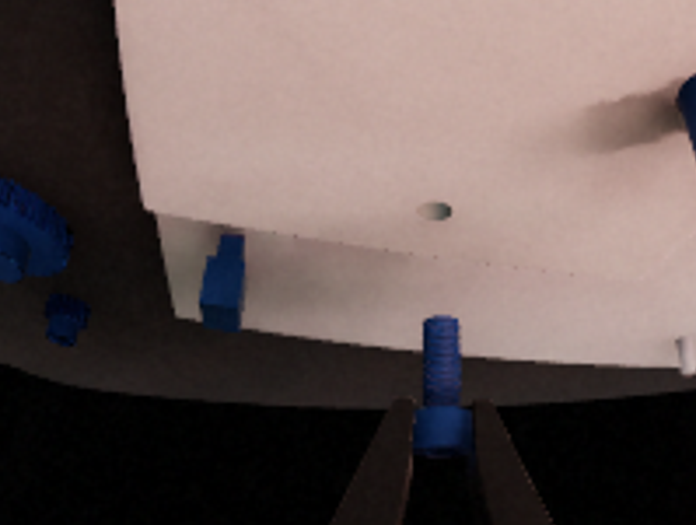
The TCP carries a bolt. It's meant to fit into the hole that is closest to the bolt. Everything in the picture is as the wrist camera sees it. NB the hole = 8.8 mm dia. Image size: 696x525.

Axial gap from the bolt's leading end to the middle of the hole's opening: 32.1 mm
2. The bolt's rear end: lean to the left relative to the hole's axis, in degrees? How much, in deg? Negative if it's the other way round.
0
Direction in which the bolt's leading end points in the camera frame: [0.01, -0.80, 0.60]
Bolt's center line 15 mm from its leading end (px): [441, 389]
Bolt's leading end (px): [441, 322]
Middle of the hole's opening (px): [434, 212]
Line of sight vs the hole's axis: 57°
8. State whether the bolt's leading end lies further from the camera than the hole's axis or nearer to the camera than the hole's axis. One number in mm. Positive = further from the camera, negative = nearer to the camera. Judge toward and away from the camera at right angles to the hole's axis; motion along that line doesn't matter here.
-5.5
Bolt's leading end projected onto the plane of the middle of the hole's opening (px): [440, 199]
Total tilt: 0°
